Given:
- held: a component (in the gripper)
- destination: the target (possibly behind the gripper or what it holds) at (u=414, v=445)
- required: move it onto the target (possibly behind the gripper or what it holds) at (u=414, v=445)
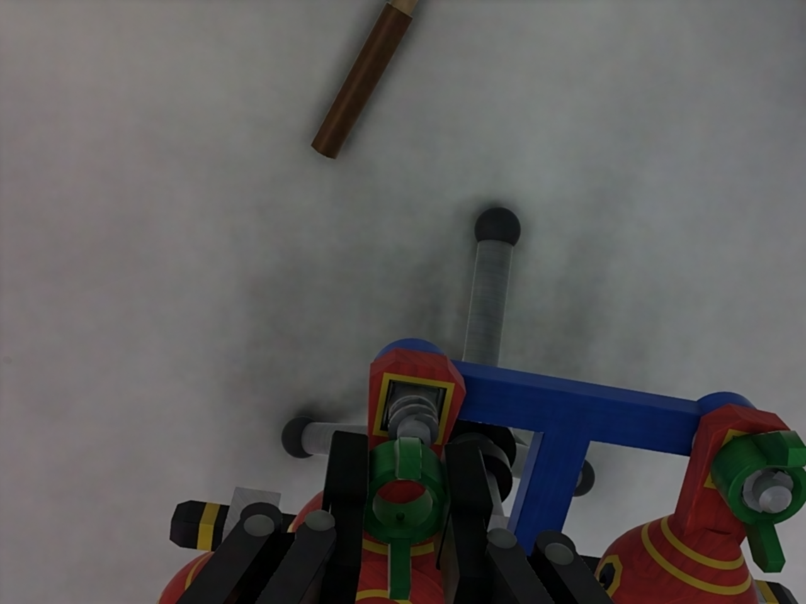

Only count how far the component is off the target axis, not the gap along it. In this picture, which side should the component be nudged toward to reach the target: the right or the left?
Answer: It should be nudged toward the right.
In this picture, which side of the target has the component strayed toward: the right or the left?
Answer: It has strayed toward the left.
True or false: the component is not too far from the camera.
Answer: False
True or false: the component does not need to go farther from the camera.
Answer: True
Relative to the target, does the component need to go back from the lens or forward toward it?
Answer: Forward toward the lens, 4.9 mm.
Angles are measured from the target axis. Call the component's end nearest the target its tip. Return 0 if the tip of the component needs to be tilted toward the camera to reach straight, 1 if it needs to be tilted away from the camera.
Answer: 0
